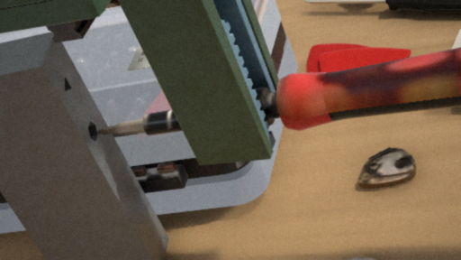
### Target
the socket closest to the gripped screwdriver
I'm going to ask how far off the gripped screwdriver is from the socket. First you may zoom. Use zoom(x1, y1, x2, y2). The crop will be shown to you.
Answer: zoom(60, 80, 180, 200)
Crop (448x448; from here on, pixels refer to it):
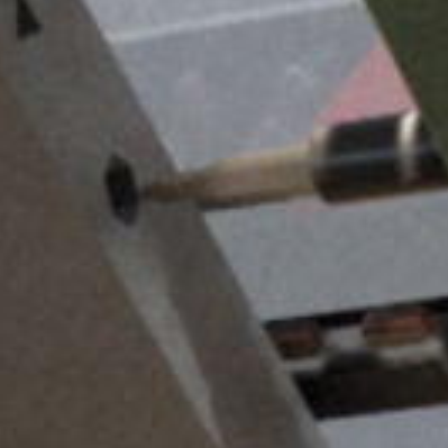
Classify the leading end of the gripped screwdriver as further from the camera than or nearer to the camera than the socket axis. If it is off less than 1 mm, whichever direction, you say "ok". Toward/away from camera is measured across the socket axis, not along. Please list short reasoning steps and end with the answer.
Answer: Leading end at [142, 193], socket at [122, 190]
Gap along the axis ≈ 0.3 mm
Pushed straight in, it lands at [139, 194]
Its miss has a component of 15.9 px further from the camera
Scale that way ≈ 4.92 px/mm
Offset = 15.9 / 4.92 = 3.2 mm
=> further
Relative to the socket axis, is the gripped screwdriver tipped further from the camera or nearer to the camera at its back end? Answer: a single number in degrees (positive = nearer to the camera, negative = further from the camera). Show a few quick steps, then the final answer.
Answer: If it were straight, the gripped screwdriver would be seen about 65° from end-on
It's seen about 60° from end-on
Its back end leans 65 - 60 = 5° nearer to the camera, so its leading end points further from the camera
=> 5
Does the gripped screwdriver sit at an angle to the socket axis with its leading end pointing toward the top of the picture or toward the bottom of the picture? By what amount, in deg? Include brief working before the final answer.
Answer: Leading end at [142, 193]
20 mm back along its center line: [343, 163]
If it were straight, that would be at [350, 155]
The difference has a component of 6.4 px toward the bottom of the picture
At about 11.66 px/mm, that's 6.4 / 11.66 = 0.5 mm
Its back end leans asin(0.5 / 20) = 1° that way, so its leading end points toward the top of the picture
=> up, 1°
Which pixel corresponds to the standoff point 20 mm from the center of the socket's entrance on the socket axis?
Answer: [332, 151]
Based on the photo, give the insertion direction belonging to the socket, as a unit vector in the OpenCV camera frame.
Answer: [-0.94, 0.17, 0.31]
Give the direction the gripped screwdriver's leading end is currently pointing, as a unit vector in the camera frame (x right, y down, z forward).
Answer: [-0.91, 0.13, 0.39]
